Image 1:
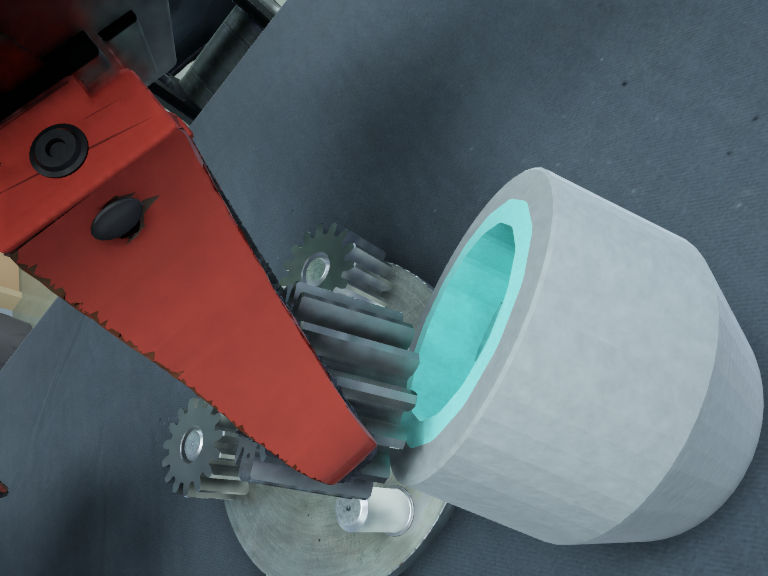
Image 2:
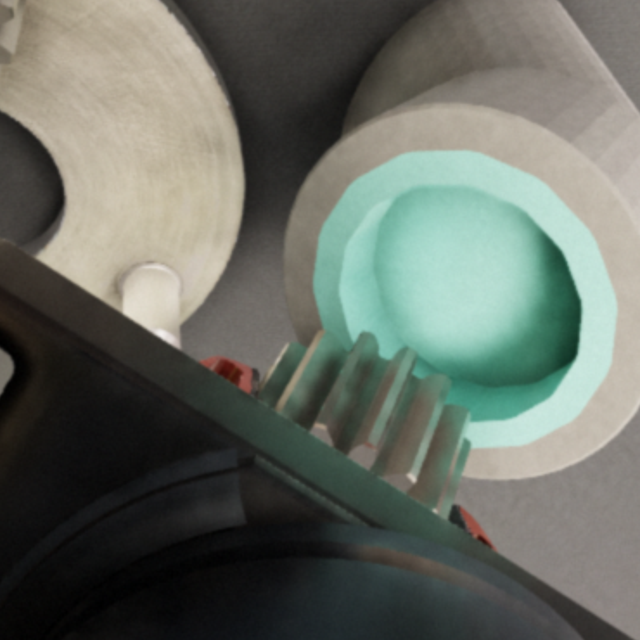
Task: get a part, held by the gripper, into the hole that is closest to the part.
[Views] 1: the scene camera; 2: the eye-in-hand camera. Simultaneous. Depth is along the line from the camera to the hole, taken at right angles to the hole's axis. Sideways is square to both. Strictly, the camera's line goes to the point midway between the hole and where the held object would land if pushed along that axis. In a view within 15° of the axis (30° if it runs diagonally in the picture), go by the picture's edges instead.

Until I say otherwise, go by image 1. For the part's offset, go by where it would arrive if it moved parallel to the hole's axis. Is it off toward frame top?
No

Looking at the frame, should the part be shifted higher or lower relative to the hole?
Higher

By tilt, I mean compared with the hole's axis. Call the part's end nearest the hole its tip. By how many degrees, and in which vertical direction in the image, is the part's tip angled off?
7° up

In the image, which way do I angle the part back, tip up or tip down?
Tip down

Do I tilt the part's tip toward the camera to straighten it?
Yes.

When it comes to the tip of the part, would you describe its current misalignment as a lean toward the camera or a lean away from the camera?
Away

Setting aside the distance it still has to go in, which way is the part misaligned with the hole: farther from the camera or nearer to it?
Farther
